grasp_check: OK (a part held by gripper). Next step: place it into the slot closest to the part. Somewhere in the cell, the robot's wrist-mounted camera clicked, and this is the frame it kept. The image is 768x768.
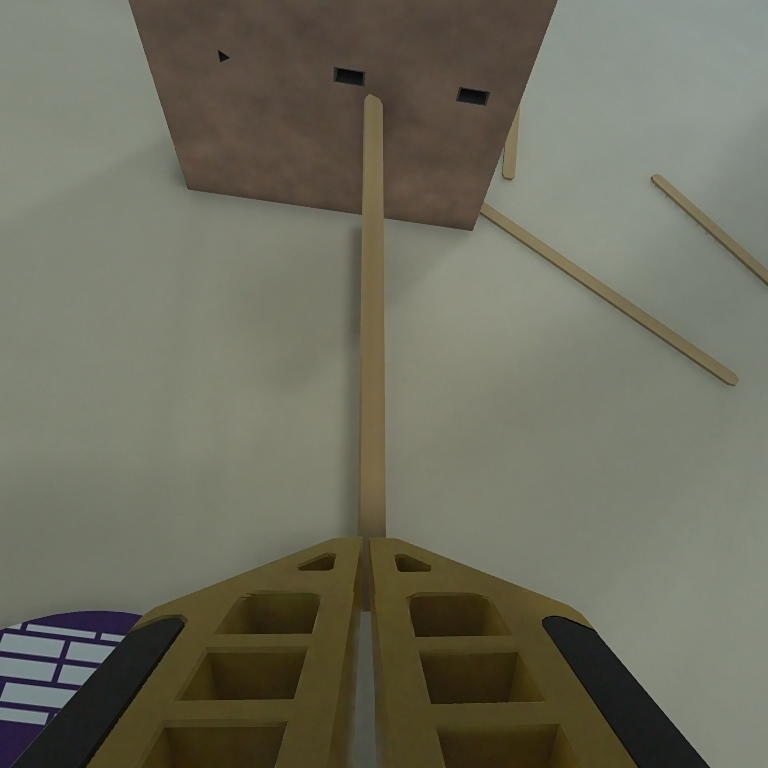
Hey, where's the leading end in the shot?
(373, 97)
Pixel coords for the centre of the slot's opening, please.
(349, 76)
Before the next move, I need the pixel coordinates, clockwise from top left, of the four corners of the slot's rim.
(335, 68), (363, 72), (362, 85), (335, 81)
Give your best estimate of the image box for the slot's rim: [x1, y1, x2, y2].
[335, 68, 363, 85]
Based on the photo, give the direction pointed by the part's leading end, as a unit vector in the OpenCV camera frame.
[-0.01, -0.91, 0.42]
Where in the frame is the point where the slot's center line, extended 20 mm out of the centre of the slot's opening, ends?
(340, 121)
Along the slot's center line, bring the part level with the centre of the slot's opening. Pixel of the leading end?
(376, 79)
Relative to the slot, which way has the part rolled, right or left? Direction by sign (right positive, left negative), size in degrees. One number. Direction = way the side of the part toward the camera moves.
21
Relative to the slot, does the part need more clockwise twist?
No.
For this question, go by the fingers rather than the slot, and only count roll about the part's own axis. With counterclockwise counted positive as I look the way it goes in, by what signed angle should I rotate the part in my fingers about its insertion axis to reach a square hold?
26°
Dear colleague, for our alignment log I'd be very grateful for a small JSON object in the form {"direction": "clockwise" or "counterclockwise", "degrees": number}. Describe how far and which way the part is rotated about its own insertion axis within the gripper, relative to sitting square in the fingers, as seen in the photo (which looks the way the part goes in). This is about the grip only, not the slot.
{"direction": "clockwise", "degrees": 26}
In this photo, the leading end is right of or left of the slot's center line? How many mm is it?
Right, 8 mm
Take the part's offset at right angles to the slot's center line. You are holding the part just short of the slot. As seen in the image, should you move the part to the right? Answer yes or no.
No
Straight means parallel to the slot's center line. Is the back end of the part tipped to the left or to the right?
right
